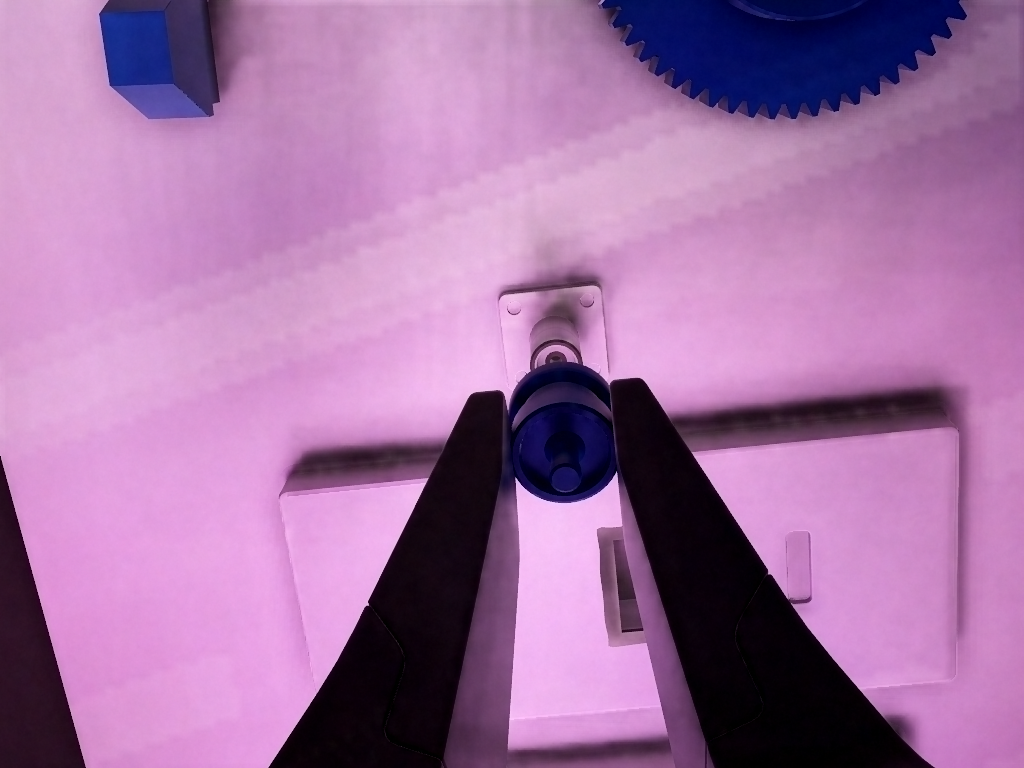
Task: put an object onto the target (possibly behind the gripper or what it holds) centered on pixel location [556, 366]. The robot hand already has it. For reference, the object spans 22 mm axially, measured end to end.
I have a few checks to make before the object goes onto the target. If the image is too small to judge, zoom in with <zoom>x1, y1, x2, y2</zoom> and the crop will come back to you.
<zoom>390, 240, 690, 540</zoom>
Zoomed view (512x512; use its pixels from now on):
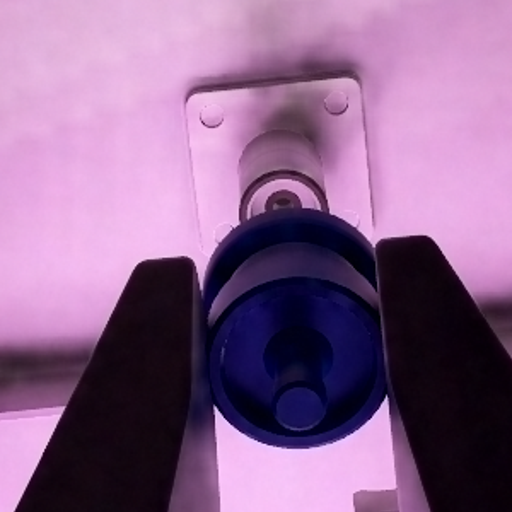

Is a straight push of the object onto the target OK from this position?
No. Shift the object 2.1 mm to the far side. Then guide it straight on.

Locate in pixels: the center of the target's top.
[284, 215]

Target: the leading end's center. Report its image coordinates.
[294, 290]

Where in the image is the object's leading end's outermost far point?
[302, 375]

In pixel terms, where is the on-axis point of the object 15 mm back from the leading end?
[298, 366]

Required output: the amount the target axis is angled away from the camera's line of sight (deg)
17.6

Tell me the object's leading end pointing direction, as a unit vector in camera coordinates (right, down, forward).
[0.02, -0.34, 0.94]

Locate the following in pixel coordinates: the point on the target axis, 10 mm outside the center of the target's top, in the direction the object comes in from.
[286, 249]

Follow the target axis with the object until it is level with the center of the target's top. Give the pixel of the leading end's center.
[286, 193]

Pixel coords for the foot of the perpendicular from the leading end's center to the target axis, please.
[292, 315]

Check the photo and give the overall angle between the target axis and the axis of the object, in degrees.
1.5
